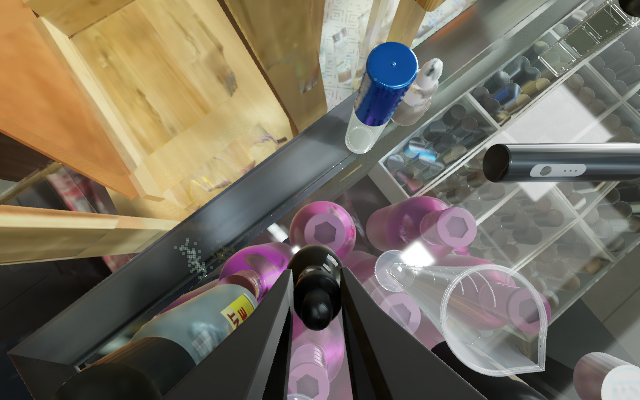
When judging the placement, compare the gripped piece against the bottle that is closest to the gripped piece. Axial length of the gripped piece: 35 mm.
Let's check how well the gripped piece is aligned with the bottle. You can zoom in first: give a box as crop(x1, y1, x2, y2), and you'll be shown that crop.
crop(260, 250, 360, 350)
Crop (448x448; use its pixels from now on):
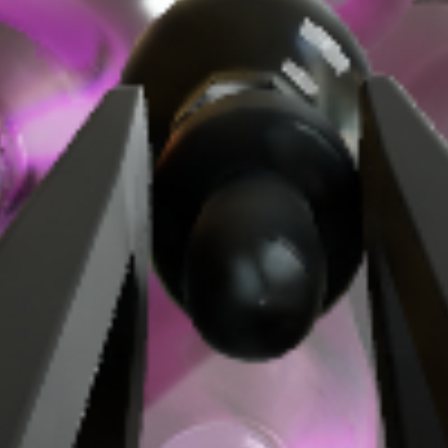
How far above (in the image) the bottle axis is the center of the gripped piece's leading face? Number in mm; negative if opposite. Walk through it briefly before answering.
Leading end at (257, 192), bottle at (243, 158)
Gap along the axis ≈ 2.0 mm
Pushed straight on, it lands at (257, 188)
Its miss has a component of 30.3 px down in the image
Scale that way ≈ 9.51 px/mm
Offset = 30.3 / 9.51 = 3.2 mm
=> -3.2
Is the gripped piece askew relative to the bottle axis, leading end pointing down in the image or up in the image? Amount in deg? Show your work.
Leading end at (257, 192)
30 mm back along its center line: (253, 285)
If it were straight, that would be at (255, 282)
The difference has a component of 2.7 px down in the image
At about 13.08 px/mm, that's 2.7 / 13.08 = 0.2 mm
Its back end leans asin(0.2 / 30) = 0° that way
=> 0 degrees
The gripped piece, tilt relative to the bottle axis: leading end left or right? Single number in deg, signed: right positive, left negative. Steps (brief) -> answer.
Leading end at (257, 192)
30 mm back along its center line: (253, 285)
If it were straight, that would be at (255, 282)
The difference has a component of 1.6 px left
At about 12.44 px/mm, that's 1.6 / 12.44 = 0.1 mm
Its back end leans asin(0.1 / 30) = 0° that way
=> 0
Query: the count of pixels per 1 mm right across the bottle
9.1
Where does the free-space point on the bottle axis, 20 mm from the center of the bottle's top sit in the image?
(240, 203)
